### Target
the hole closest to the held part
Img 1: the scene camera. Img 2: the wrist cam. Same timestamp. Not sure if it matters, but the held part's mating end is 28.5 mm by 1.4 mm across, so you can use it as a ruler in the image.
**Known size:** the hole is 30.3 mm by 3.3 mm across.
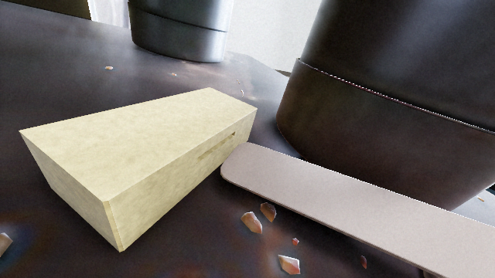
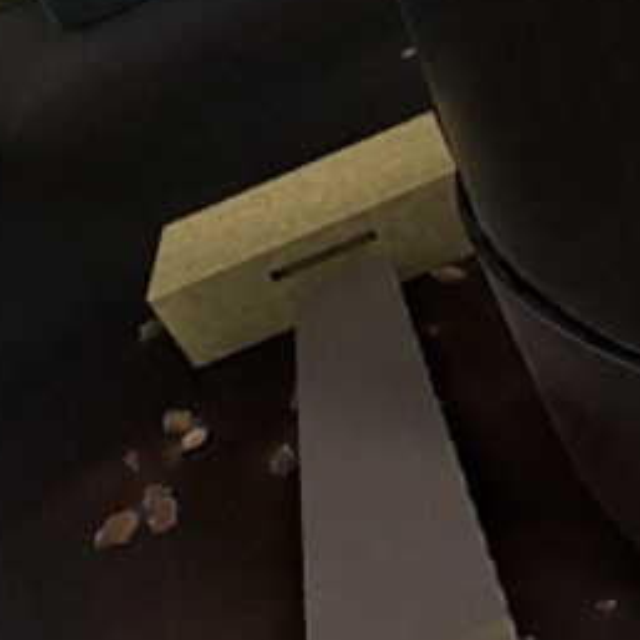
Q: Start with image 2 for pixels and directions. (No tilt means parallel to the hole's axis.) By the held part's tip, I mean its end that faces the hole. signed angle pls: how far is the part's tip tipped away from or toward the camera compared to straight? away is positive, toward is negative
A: +7°

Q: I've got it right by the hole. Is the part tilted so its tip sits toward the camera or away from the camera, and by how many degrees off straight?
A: Tip away from the camera, 7°

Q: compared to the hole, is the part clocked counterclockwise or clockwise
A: counterclockwise

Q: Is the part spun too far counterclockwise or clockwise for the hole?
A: Counterclockwise

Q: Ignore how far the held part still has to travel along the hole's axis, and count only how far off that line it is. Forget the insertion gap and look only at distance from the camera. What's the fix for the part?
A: Move it toward the camera.

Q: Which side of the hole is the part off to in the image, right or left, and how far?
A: Right, 3.9 mm

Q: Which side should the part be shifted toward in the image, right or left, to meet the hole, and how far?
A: Left, 3.9 mm

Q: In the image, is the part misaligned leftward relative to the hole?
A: No
